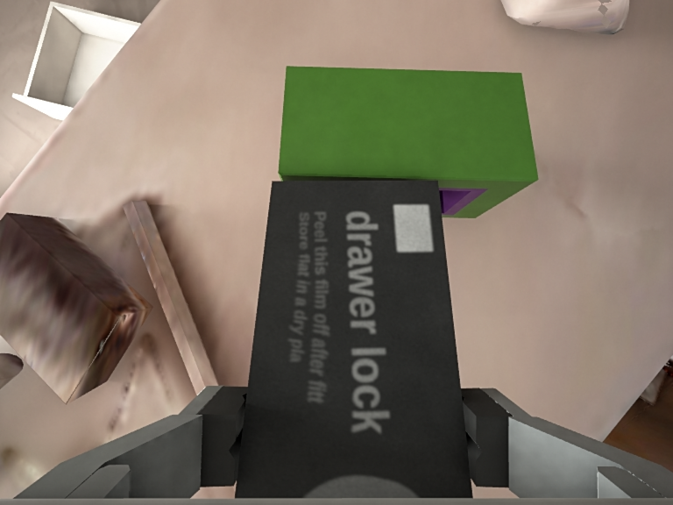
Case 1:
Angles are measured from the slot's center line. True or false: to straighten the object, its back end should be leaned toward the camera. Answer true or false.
true
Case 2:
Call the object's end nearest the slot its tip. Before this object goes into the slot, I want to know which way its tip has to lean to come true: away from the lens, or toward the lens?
Away from the lens
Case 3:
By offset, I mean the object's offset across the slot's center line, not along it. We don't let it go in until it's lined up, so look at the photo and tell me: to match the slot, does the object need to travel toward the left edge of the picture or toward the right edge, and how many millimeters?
Toward the right edge, 14 mm
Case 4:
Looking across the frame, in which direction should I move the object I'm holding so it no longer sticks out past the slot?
To the right.
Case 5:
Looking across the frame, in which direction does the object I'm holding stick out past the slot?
To the left.
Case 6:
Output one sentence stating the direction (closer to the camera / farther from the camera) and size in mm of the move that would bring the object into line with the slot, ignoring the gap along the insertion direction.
Move it 21 mm farther from the camera.
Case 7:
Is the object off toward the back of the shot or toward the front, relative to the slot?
Toward the front
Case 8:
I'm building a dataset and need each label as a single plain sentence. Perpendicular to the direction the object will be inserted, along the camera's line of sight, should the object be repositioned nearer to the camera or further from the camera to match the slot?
It should be repositioned further from the camera.
